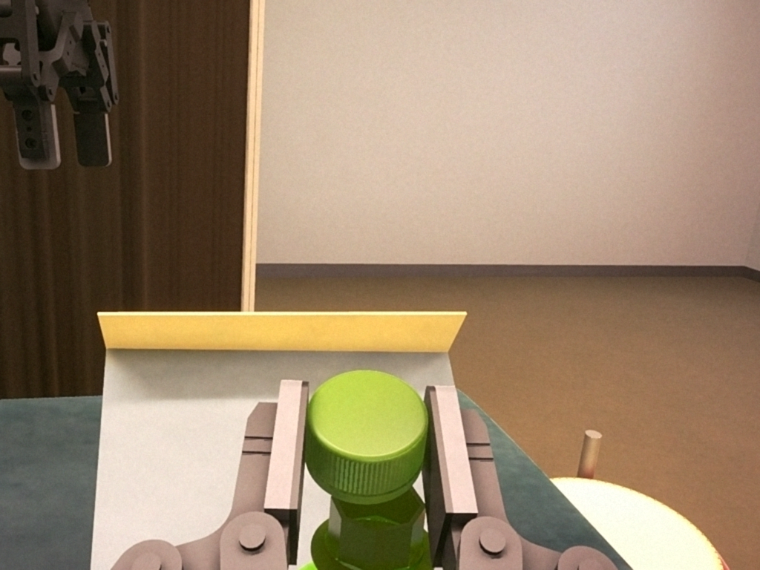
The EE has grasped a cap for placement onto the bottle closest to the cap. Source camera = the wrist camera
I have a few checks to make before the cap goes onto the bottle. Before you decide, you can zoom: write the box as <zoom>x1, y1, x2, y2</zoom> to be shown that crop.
<zoom>250, 320, 500, 570</zoom>
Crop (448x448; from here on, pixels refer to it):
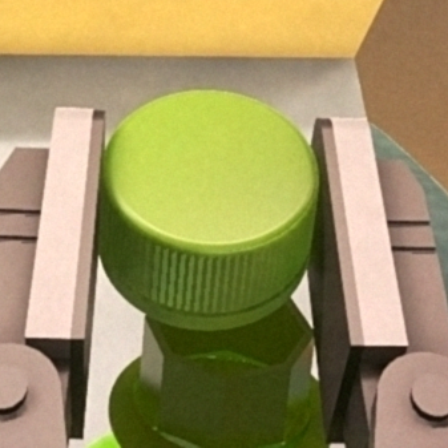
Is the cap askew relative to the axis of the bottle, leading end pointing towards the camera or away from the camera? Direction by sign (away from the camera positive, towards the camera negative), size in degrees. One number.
+20.6
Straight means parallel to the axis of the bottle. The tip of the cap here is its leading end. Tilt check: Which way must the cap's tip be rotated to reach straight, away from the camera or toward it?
The tip must be rotated 20.6° toward the camera.
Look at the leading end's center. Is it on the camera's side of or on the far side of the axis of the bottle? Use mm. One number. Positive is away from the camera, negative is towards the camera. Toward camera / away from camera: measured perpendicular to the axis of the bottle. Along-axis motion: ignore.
+0.3
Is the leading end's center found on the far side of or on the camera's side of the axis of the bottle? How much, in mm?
0.3 mm to the far side
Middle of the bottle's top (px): (230,324)
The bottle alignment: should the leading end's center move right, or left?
Right
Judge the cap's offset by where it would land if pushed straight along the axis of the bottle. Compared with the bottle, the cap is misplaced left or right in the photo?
Left
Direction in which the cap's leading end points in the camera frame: [-0.08, 0.80, 0.60]
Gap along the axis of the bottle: 13.3 mm
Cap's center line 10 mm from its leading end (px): (208,192)
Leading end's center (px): (204,239)
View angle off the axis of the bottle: 55.8 deg
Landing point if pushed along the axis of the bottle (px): (196,320)
